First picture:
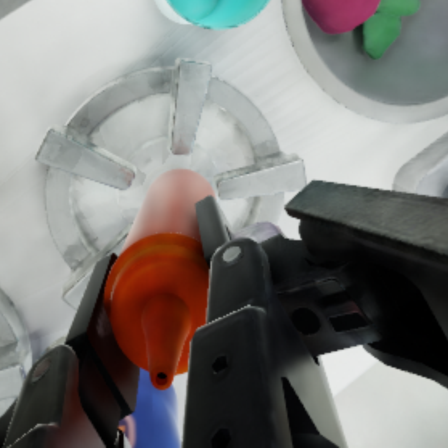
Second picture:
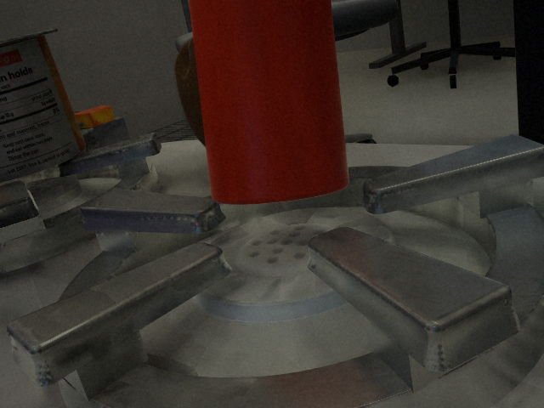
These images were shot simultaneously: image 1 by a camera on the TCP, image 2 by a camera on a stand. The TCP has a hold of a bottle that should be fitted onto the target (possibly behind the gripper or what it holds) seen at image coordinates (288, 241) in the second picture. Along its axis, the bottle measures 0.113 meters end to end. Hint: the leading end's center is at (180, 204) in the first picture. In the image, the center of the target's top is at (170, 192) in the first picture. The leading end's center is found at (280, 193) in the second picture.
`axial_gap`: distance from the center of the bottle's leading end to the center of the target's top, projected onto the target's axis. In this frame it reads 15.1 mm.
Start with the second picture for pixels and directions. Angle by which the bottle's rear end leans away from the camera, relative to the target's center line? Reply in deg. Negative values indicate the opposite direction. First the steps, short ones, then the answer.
If it were straight, the bottle would be seen about 70° from end-on
It's seen about 83° from end-on
Its rear end leans 83 - 70 = 13° away from the camera, so its leading end points towards the camera
=> 13
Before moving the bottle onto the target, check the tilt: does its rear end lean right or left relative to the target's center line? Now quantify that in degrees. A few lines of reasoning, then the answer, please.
Leading end at (280, 193)
30 mm back along its center line: (267, 76)
If it were straight, that would be at (257, 78)
The difference has a component of 10.9 px right
At about 4.06 px/mm, that's 10.9 / 4.06 = 2.7 mm
Its rear end leans asin(2.7 / 30) = 5° that way, so its leading end points left
=> 5 degrees right
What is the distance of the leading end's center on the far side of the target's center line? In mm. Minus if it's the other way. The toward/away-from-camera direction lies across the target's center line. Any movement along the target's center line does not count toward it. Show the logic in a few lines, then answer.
The second picture: leading end at (280, 193), target at (288, 241)
The first picture: leading end at (180, 204), target at (170, 192)
Let g be the gap along the axis, d the offset away from the second picture's camera, and s the offset to the right in the second picture
s ≈ 0.5 mm
In the second picture it looks 12.5 mm out along the axis: 0.91 g + 0.42 d = 12.5
In the first picture it looks 2.9 mm across the axis (right is positive): -0.86 d + 0.51 s = 2.9
Solving: g = 15.2 mm, d = -3.1 mm
=> -3.1
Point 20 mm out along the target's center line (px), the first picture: (176, 209)
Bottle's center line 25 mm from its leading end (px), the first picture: (178, 222)
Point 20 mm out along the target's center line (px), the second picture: (274, 173)
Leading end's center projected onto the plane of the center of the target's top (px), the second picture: (291, 245)
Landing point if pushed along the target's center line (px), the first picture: (176, 192)
